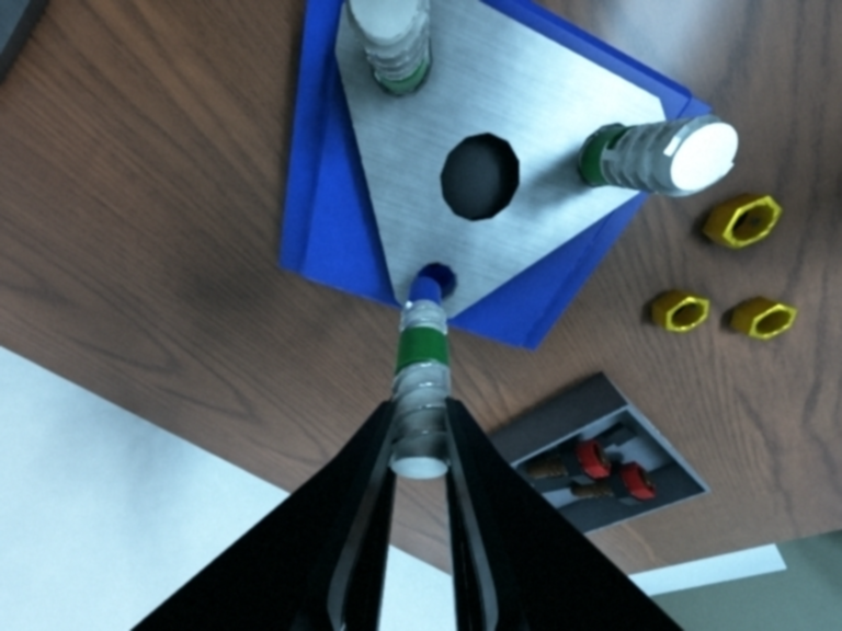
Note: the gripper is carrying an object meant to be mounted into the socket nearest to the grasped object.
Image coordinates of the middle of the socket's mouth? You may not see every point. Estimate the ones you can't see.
(435,283)
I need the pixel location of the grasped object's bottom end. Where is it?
(424,287)
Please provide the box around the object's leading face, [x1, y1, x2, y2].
[410, 275, 438, 298]
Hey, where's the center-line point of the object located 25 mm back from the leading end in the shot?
(423,320)
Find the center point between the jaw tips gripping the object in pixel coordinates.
(421,414)
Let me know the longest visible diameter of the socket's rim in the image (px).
42
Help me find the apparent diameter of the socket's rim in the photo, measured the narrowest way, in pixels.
39
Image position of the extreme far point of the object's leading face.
(425,298)
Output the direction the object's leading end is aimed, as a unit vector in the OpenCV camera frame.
[0.03, -0.66, 0.75]
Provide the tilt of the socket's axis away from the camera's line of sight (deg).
23.7
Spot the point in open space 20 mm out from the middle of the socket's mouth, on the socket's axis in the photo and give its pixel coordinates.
(436,300)
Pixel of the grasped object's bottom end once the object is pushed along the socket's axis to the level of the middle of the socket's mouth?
(424,282)
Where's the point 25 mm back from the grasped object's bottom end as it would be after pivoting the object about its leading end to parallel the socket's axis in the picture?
(424,311)
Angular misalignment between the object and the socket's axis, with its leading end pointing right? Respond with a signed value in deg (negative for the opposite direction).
0.8
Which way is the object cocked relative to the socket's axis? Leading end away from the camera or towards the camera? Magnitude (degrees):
11.1° towards
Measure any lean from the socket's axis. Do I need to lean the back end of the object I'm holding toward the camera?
Yes.
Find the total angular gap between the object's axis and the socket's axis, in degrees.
11.1
